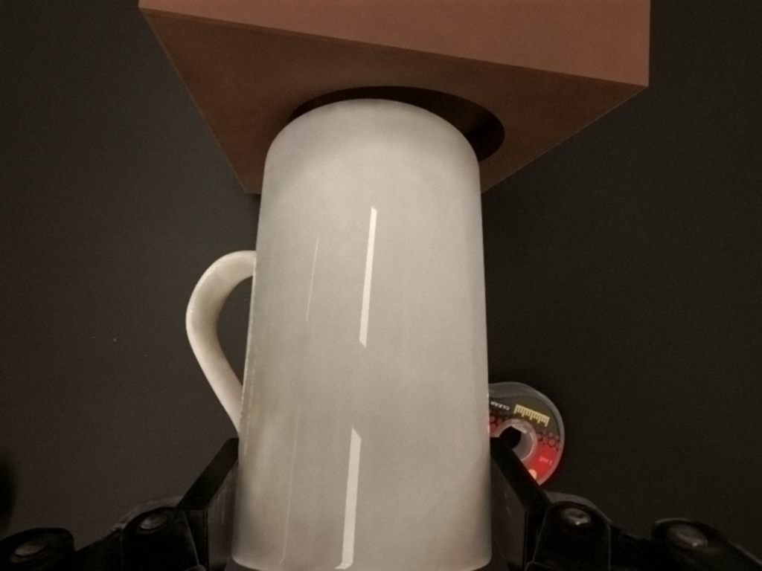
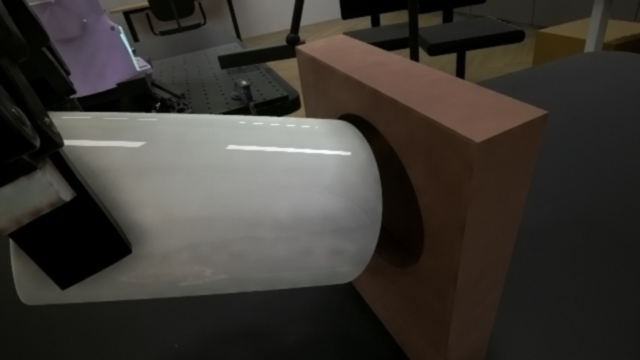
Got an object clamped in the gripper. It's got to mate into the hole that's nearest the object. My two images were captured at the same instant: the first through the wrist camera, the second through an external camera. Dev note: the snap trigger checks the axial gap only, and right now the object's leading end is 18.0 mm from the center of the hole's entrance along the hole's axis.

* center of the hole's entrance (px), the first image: [394, 141]
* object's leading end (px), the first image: [372, 184]
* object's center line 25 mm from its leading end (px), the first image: [371, 236]
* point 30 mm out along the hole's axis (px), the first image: [391, 214]
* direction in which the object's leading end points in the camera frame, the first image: [0.01, -0.90, 0.45]
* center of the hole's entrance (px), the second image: [369, 192]
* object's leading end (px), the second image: [332, 200]
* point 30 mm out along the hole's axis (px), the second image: [319, 214]
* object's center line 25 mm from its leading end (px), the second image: [289, 201]
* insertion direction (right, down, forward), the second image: [0.88, -0.36, 0.31]
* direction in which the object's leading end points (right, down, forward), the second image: [0.87, 0.01, 0.49]
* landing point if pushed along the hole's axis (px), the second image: [361, 188]
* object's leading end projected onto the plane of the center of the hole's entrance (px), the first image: [374, 141]
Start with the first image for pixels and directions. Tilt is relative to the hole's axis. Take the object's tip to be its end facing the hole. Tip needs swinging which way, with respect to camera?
Toward the camera.
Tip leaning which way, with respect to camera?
Away from the camera.
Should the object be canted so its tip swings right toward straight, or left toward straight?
Right
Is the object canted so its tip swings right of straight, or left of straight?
Left
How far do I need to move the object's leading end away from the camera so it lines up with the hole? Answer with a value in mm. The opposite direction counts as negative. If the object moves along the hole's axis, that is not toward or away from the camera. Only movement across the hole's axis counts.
-0.9
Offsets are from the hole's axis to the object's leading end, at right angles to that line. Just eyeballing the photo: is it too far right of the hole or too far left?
It's too far left.
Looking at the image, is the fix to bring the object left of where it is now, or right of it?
The fix is to bring it right.
